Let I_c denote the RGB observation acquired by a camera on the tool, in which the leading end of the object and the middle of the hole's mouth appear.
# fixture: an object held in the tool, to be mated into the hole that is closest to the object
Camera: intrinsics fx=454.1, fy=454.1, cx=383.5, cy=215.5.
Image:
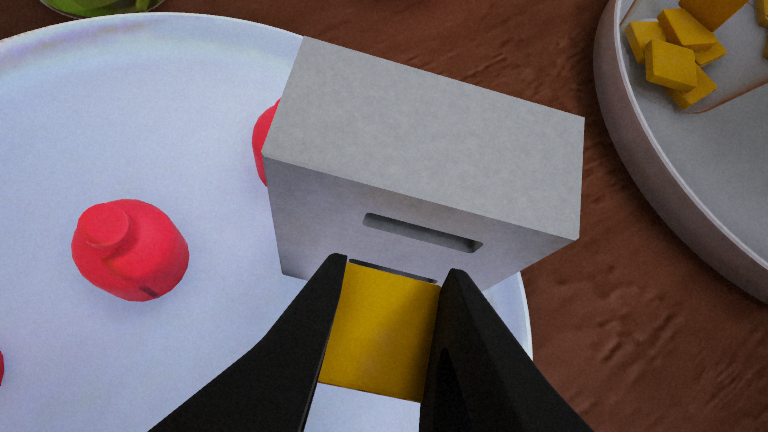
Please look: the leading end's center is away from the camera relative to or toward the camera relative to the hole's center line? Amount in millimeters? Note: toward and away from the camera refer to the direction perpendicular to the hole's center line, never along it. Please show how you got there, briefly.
Leading end at (391, 274), hole at (421, 233)
Gap along the axis ≈ 10.2 mm
Pushed straight in, it lands at (401, 229)
Its miss has a component of 0.2 px toward the camera
Scale that way ≈ 1.72 px/mm
Offset = 0.2 / 1.72 = 0.1 mm
=> 0.1 mm toward
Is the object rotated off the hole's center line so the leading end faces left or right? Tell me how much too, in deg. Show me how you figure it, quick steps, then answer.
Leading end at (391, 274)
20 mm back along its center line: (371, 376)
If it were straight, that would be at (369, 376)
The difference has a component of 1.6 px right
At about 5.31 px/mm, that's 1.6 / 5.31 = 0.3 mm
Its back end leans asin(0.3 / 20) = 1° that way, so its leading end points left
=> 1° left
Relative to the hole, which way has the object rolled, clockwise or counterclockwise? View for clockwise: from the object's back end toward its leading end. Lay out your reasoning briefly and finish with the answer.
Across its leading end, its midline runs from (337, 261) to (442, 287)
Matched to the hole, that would run from (337, 262) to (444, 287)
So it's rolled about 6° clockwise
=> clockwise
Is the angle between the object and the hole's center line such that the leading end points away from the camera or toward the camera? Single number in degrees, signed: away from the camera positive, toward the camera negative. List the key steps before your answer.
If it were straight, the object would be seen about 74° from end-on
It's seen about 78° from end-on
Its back end leans 78 - 74 = 4° away from the camera, so its leading end points toward the camera
=> -4
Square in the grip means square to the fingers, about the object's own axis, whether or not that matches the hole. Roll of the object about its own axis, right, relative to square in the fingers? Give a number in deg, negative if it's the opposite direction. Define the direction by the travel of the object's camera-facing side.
+6
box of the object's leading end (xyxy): [335, 258, 447, 289]
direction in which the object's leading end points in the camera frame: [0.19, -0.93, 0.32]
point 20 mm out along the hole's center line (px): (403, 327)
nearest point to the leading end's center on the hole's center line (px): (412, 279)
